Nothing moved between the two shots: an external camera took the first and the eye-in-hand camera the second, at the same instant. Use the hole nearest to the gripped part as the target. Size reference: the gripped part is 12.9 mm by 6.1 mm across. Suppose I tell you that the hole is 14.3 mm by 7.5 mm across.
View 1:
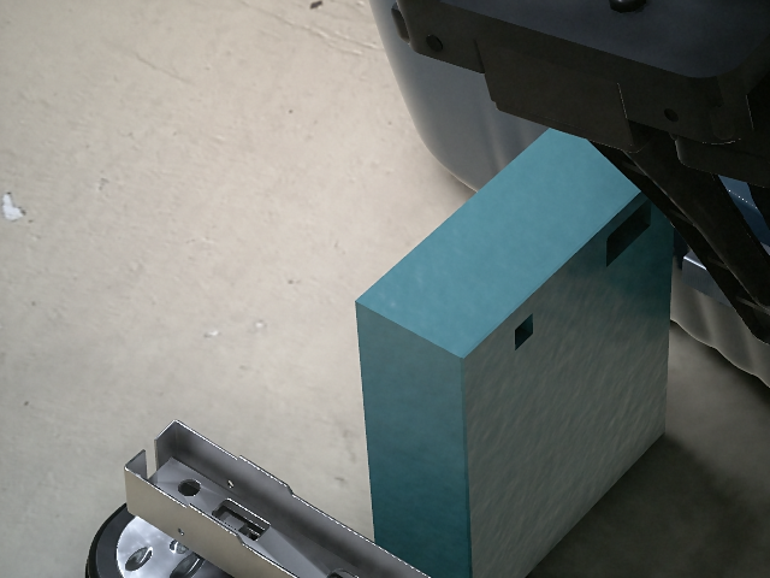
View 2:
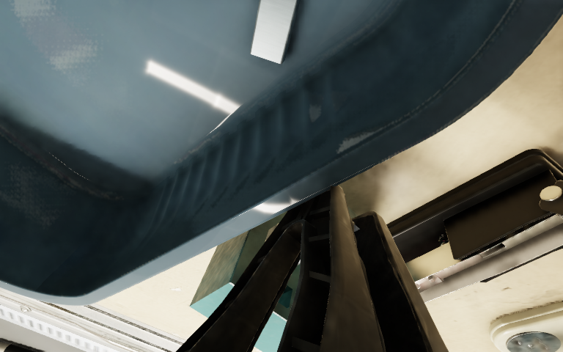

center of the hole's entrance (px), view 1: [628, 231]
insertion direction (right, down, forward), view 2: [-0.65, 0.52, 0.55]
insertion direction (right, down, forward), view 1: [-0.78, -0.41, 0.48]
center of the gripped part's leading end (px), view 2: [281, 248]
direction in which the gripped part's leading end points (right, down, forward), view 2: [-0.66, 0.52, 0.54]
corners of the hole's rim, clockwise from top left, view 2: [261, 266], [292, 289], [288, 309], [255, 286]
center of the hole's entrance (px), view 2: [274, 287]
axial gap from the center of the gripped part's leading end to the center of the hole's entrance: 0.011 m
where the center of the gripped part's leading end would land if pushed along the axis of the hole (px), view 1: [653, 227]
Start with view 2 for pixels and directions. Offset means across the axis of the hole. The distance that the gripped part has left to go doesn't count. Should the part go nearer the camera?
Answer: No
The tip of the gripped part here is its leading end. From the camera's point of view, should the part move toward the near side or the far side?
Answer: Toward the far side.
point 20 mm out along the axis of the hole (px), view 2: [318, 265]
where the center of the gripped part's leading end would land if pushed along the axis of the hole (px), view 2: [260, 261]
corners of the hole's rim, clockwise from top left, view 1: [606, 237], [651, 195], [650, 225], [606, 267]
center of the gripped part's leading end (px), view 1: [701, 251]
